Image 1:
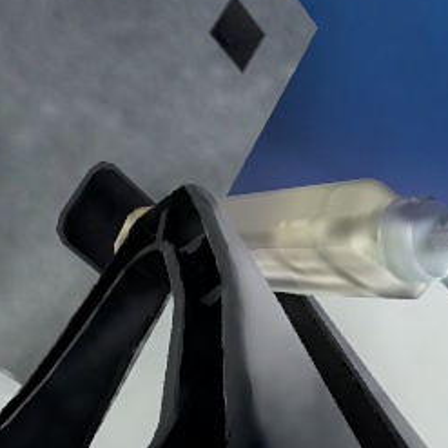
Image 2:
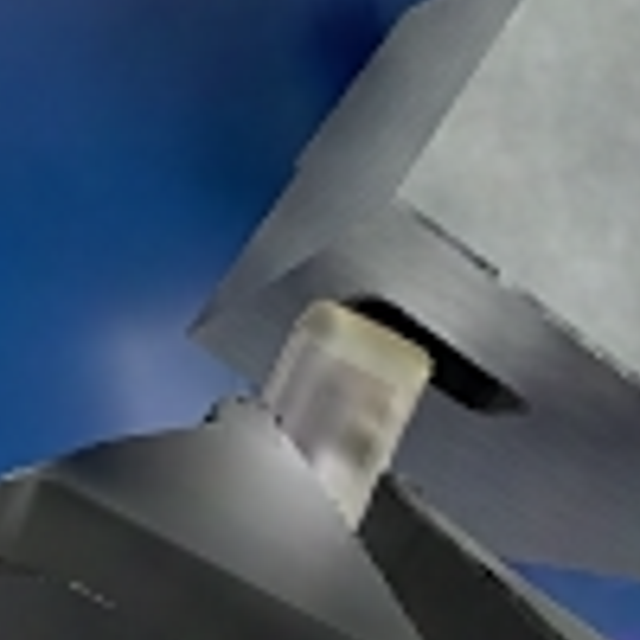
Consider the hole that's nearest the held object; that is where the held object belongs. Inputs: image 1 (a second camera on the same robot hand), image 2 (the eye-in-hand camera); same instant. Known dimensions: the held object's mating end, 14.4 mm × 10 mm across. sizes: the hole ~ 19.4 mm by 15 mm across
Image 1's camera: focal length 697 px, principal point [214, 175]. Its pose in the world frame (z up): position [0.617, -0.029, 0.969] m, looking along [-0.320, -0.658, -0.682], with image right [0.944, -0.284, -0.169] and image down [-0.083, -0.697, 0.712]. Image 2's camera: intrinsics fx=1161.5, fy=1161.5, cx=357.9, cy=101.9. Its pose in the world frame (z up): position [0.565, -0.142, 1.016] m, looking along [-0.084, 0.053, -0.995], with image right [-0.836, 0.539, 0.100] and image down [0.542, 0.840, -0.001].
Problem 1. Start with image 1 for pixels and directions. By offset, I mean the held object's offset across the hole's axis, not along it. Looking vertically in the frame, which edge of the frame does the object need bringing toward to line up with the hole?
The top edge
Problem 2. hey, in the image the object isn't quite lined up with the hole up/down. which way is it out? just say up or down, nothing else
down
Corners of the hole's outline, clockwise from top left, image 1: [102, 159], [174, 226], [134, 296], [54, 231]
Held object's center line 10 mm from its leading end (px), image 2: [328, 416]
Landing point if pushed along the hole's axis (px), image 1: [145, 248]
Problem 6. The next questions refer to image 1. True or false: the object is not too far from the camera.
False
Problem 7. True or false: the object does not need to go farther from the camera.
True
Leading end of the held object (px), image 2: [370, 328]
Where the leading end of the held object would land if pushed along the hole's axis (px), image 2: [375, 320]
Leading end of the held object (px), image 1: [149, 249]
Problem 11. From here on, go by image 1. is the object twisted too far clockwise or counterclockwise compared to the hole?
counterclockwise
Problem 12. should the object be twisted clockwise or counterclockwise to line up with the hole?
clockwise
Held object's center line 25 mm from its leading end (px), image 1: [237, 245]
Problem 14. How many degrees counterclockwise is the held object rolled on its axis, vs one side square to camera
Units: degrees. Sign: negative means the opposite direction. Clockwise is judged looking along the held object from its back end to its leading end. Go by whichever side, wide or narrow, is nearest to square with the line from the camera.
-30
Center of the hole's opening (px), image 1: [118, 228]
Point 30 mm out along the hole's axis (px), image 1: [241, 232]
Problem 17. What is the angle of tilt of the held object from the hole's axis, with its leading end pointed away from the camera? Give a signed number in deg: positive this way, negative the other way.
6
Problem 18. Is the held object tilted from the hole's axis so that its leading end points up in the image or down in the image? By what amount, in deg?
3° down
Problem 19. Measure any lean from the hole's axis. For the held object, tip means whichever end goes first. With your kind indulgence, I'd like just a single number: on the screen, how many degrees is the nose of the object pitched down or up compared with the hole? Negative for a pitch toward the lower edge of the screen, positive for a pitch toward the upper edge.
-3°
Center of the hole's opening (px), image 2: [428, 357]
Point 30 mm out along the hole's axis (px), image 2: [270, 626]
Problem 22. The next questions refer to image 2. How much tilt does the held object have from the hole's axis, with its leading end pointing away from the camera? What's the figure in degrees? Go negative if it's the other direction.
-1
